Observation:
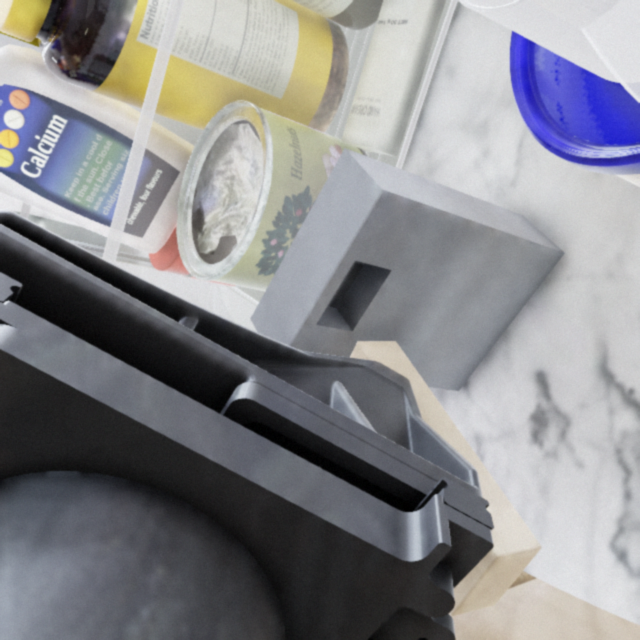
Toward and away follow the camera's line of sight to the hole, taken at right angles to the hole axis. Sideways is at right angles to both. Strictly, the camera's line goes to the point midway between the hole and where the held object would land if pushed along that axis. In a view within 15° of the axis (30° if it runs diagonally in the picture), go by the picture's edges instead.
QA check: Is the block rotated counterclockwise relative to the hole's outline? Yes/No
Yes
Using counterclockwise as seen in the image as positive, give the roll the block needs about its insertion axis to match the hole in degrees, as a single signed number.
-10
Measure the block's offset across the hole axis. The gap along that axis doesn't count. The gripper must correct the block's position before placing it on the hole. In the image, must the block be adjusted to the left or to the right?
To the right
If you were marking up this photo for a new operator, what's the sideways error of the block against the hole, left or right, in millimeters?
Left, 10.6 mm
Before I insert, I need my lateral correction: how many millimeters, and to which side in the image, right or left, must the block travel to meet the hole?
10.6 mm, right
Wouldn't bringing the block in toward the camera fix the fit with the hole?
Yes
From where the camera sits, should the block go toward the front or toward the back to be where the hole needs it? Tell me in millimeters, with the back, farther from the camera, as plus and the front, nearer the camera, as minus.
-10.1 mm
